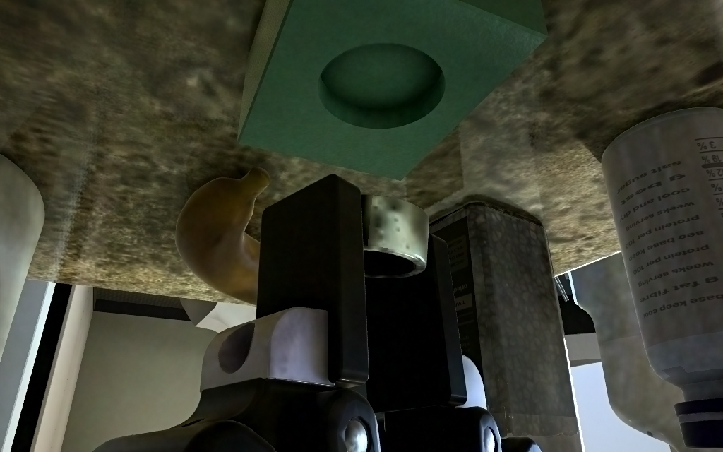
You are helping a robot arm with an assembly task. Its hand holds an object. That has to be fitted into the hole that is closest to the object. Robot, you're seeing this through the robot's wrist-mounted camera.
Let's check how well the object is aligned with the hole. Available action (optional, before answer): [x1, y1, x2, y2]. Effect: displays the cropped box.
[240, 0, 560, 320]
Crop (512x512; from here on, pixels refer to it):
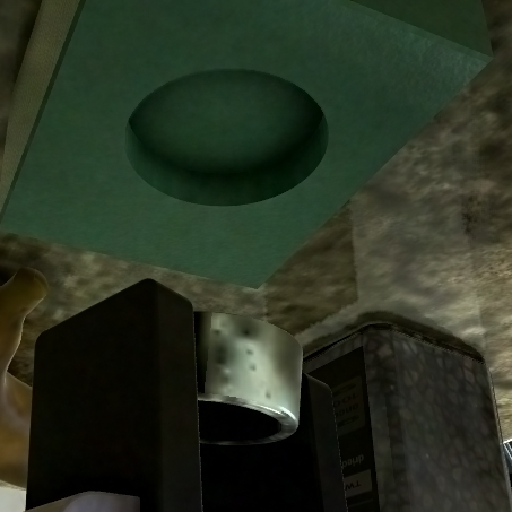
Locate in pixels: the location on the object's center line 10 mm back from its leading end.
(207, 415)
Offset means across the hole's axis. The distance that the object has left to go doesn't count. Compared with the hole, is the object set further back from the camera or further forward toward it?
Further back
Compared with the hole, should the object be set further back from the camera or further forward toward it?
Further forward
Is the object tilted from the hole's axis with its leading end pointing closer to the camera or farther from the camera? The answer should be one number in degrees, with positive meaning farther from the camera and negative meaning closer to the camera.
-5
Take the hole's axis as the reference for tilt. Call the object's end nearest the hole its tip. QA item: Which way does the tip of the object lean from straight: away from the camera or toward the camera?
The tip leans 5° toward the camera.
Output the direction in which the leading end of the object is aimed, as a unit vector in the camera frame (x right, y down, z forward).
[0.10, -0.94, 0.33]
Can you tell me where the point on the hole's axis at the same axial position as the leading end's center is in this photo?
(230, 330)
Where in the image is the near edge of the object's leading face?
(212, 310)
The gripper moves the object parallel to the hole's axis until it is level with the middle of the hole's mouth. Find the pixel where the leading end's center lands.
(212, 165)
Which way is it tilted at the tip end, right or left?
right
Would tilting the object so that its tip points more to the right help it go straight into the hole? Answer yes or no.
no
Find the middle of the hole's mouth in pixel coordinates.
(225, 145)
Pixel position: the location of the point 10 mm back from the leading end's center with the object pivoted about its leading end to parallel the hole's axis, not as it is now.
(215, 414)
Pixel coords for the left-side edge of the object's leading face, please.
(127, 338)
